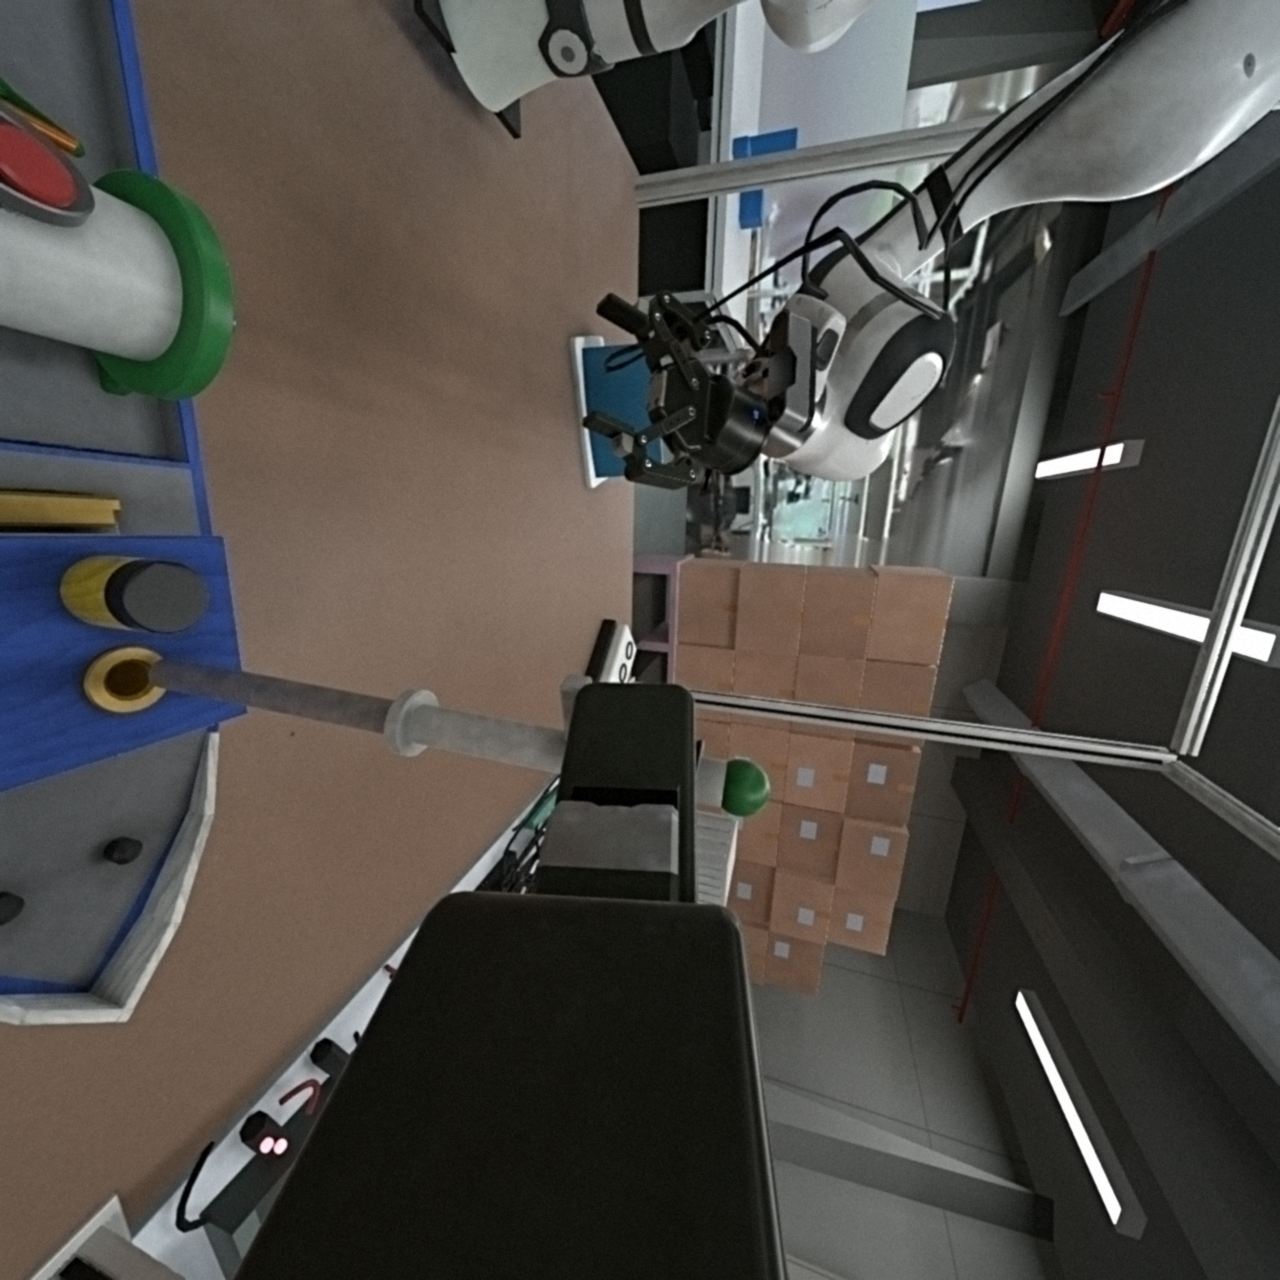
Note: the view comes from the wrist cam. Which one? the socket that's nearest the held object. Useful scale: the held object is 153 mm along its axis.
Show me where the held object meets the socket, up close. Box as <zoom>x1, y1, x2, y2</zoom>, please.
<zoom>100, 570, 290, 760</zoom>
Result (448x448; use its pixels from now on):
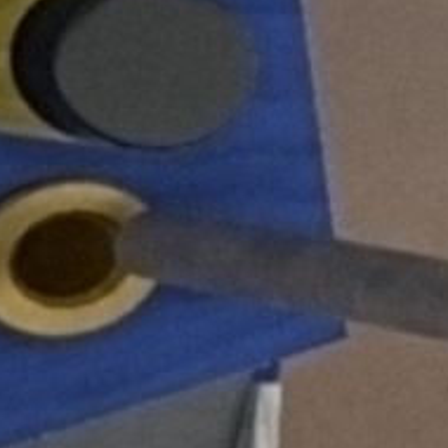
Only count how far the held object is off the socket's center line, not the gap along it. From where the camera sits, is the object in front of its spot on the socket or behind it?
behind
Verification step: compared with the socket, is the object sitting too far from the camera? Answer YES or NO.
YES
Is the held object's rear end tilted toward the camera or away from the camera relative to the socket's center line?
away
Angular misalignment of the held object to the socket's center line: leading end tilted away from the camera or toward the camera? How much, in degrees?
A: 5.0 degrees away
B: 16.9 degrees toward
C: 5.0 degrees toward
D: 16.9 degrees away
C
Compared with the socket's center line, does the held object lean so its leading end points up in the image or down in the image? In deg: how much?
up, 1.3 degrees
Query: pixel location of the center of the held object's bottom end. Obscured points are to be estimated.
(144, 239)
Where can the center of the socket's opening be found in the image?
(73, 259)
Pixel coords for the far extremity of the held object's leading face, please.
(179, 246)
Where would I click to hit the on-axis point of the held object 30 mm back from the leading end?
(367, 284)
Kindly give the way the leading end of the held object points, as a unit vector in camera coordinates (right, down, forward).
[-0.97, -0.14, 0.21]
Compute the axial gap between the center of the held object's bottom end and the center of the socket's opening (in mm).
2 mm
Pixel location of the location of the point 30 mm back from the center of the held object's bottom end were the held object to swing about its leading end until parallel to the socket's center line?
(345, 273)
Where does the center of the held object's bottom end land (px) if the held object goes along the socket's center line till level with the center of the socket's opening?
(129, 237)
